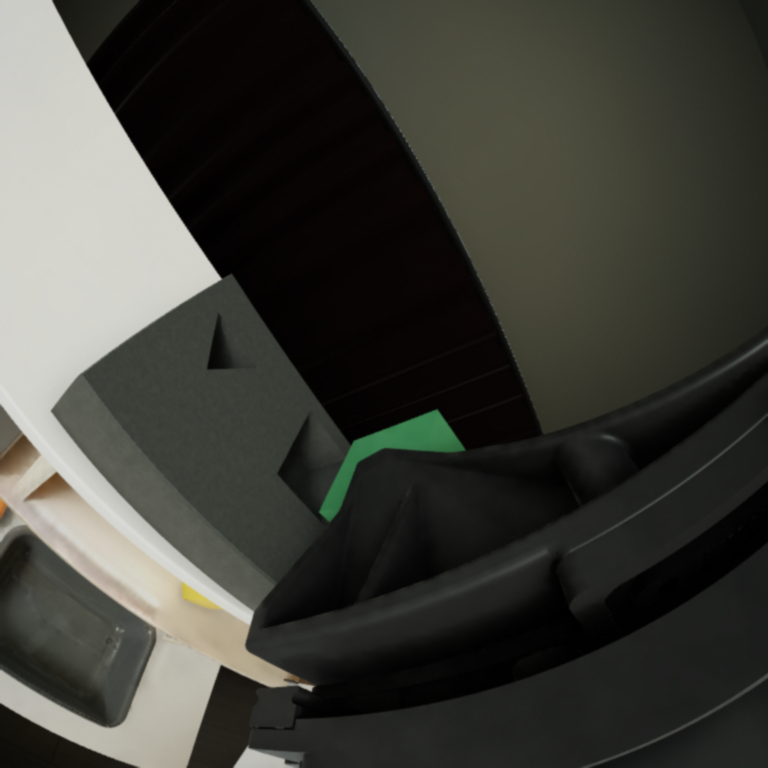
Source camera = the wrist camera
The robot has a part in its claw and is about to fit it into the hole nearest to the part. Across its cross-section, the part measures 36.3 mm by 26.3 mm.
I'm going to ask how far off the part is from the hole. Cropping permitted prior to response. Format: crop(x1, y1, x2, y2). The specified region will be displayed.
crop(100, 290, 480, 670)
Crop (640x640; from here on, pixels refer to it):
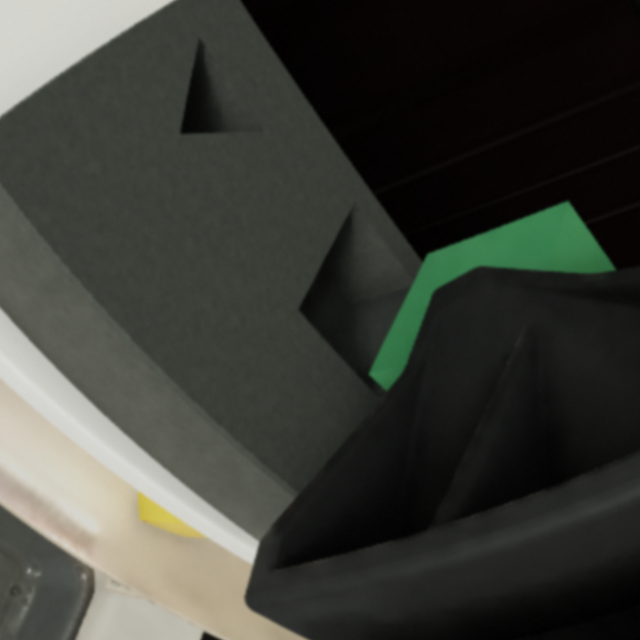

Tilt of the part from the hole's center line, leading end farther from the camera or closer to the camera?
Farther

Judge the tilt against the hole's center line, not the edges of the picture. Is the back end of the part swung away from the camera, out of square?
No

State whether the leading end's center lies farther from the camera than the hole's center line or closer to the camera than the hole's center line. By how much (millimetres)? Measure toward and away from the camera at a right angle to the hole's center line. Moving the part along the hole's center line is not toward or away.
2.8 mm closer

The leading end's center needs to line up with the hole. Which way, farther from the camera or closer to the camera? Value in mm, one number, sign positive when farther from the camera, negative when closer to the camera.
2.8

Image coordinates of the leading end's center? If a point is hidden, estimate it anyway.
(436, 347)

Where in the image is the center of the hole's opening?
(364, 295)

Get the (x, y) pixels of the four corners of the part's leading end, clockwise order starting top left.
(427, 253), (490, 325), (447, 446), (368, 374)

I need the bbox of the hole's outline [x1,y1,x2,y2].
[298, 202, 415, 396]

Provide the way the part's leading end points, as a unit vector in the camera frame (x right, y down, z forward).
[-0.78, 0.36, 0.52]

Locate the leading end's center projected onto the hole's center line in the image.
(421, 277)

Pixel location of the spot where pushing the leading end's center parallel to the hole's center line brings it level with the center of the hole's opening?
(377, 362)
